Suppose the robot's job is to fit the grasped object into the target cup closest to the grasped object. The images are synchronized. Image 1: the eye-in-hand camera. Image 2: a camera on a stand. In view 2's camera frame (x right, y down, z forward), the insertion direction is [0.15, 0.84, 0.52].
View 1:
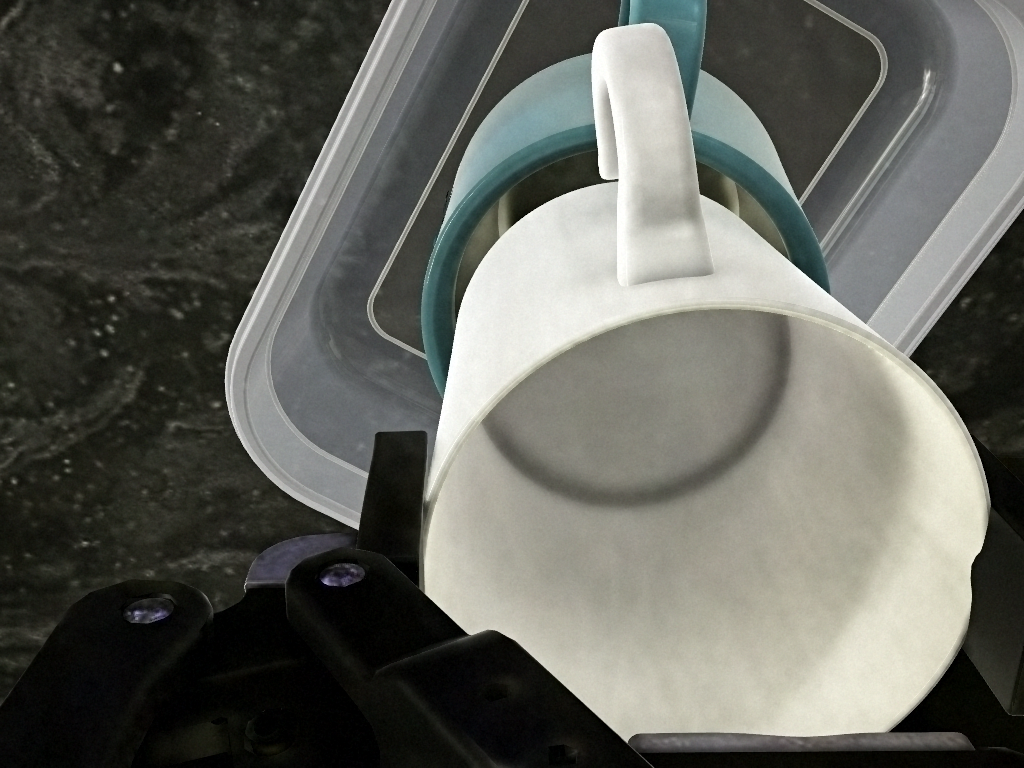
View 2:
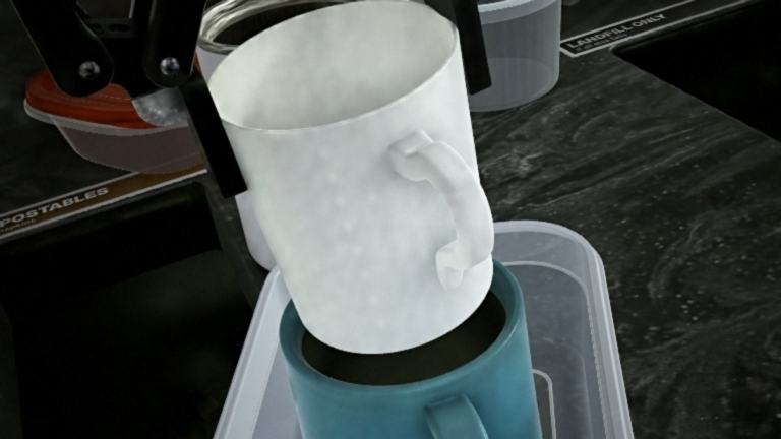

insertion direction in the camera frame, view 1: [0.07, -0.41, 0.91]
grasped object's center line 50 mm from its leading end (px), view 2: (357, 156)
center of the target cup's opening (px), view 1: (623, 327)
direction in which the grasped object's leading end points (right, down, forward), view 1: [-0.03, -0.37, 0.93]
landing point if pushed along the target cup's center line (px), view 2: (399, 307)
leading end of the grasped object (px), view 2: (394, 282)
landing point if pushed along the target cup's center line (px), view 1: (623, 328)

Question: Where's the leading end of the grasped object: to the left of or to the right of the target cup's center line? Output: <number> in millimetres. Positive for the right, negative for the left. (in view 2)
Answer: -0.1

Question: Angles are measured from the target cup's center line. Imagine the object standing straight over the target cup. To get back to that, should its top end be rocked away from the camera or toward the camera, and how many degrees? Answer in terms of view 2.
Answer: Away from the camera, 4.4 degrees.

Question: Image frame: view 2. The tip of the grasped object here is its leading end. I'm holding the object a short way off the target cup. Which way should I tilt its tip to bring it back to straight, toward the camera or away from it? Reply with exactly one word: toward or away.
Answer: toward
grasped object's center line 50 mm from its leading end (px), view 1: (664, 462)
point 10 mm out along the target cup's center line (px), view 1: (624, 347)
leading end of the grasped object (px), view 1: (624, 349)

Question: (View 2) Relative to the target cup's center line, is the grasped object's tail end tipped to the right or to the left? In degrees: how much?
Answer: left, 4.4°

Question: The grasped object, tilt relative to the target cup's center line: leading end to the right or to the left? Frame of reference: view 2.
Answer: right

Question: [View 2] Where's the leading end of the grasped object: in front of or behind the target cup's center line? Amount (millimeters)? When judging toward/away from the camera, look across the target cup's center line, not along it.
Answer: behind, 0.2 mm

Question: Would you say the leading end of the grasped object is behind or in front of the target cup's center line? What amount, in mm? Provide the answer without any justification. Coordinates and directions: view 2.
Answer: behind, 0.2 mm
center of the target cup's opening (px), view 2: (399, 308)
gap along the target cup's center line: 10.5 mm
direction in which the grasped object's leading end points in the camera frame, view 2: [0.22, 0.78, 0.58]
